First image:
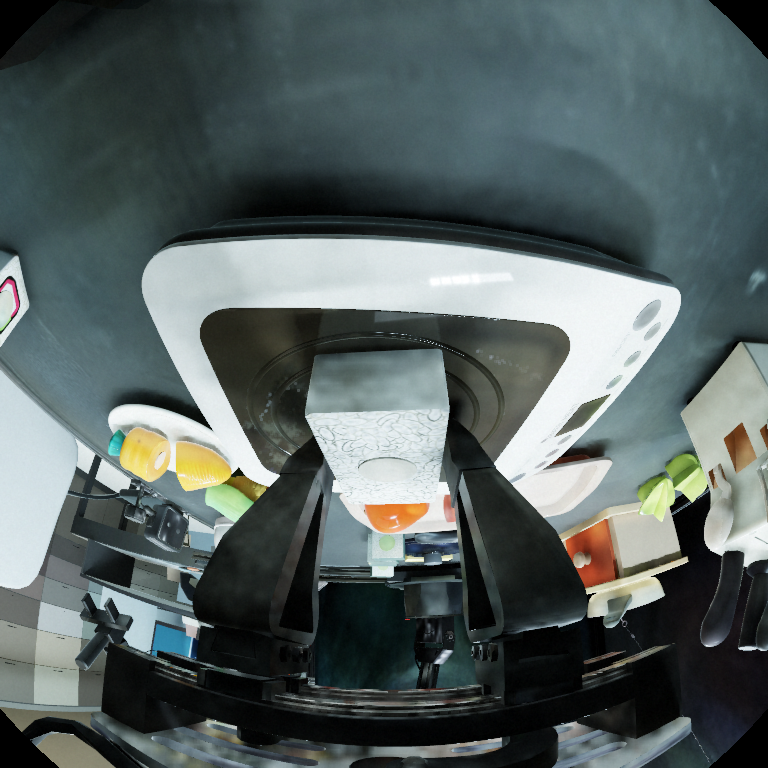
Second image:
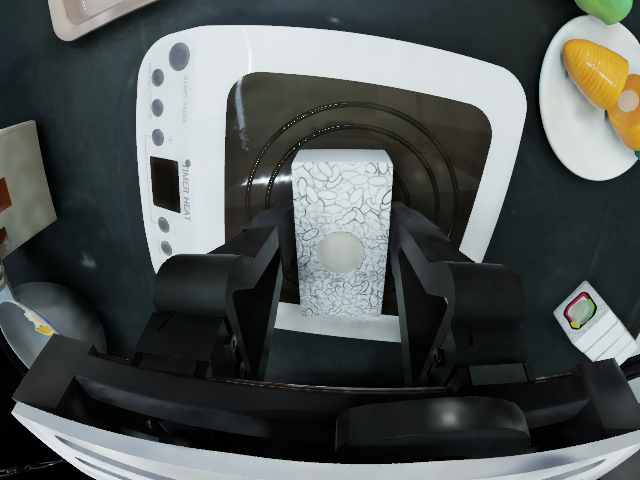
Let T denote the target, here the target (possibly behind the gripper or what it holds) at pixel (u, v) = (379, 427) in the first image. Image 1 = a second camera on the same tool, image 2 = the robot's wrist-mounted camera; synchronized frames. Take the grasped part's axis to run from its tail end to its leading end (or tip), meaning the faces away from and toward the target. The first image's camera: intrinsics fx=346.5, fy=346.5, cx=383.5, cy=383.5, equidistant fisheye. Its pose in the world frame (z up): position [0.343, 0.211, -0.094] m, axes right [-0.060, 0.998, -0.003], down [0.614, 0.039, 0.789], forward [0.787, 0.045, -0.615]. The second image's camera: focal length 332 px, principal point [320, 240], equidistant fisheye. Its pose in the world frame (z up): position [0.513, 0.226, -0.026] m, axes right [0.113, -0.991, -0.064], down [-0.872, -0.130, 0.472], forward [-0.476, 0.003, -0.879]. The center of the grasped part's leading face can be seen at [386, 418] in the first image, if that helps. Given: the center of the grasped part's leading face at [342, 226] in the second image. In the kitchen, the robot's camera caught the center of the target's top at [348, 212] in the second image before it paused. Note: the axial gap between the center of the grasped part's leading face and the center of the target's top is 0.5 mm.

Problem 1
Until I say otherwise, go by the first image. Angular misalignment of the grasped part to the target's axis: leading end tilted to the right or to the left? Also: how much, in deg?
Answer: 0°

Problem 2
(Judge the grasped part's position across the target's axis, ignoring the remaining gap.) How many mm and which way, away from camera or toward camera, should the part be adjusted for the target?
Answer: 7.0 mm away from the camera.

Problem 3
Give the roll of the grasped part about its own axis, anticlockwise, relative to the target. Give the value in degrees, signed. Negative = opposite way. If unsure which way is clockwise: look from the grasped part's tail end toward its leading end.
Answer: 8

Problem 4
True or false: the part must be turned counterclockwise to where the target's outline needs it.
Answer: False
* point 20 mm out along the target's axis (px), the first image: [379, 476]
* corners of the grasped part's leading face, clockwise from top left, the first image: [313, 353], [442, 347], [432, 459], [351, 461]
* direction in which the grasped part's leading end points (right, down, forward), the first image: [0.01, -0.79, 0.62]
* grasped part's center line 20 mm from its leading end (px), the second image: [342, 249]
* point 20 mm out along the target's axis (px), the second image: [349, 233]
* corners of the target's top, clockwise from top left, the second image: [197, 24], [536, 78], [446, 346], [204, 317]
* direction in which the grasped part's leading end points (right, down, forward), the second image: [0.06, -0.47, 0.88]
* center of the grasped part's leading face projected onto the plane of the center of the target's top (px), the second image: [342, 226]
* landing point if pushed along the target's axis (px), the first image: [386, 417]

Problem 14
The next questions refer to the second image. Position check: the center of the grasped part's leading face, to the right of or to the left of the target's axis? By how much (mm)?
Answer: left, 3.0 mm

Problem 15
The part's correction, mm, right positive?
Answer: 3.0 mm

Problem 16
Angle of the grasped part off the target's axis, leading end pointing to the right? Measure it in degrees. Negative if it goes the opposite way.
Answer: 0
